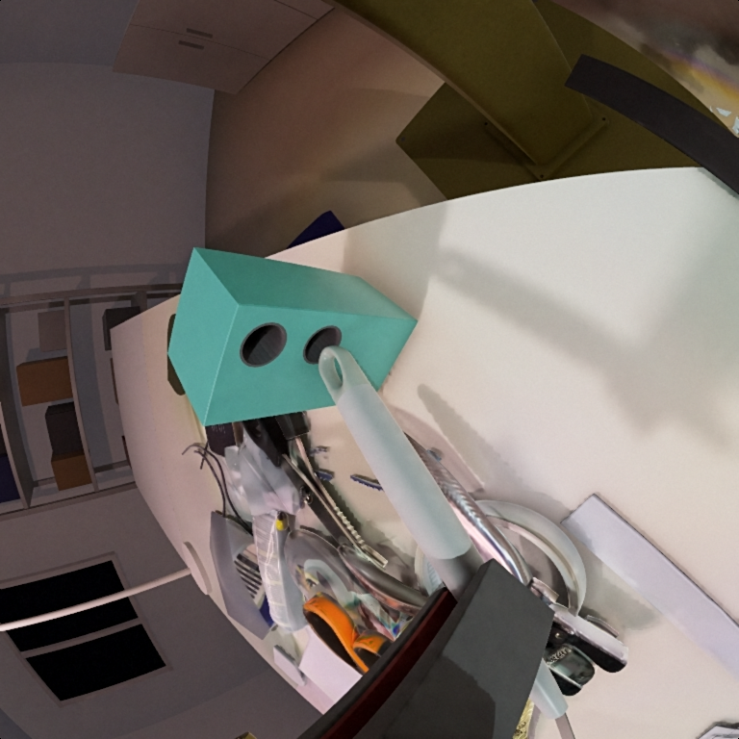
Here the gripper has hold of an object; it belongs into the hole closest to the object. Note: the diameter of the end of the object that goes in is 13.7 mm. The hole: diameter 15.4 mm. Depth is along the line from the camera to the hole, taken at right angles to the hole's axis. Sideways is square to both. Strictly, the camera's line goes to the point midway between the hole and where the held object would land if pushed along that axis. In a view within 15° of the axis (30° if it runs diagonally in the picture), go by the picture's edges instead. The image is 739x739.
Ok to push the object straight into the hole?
No. Tilt the object's rear end 10.1 degrees right and 7.6 degrees farther from the camera, pivoting on its leading end. Shift the object 1.8 mm closer to the camera. Then slide it straight in.
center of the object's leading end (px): [327, 351]
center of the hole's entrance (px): [322, 345]
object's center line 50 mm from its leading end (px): [393, 460]
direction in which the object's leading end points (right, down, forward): [-0.45, -0.66, 0.60]
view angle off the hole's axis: 52.7 degrees
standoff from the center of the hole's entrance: 2.0 mm
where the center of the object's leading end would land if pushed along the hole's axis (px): [324, 348]
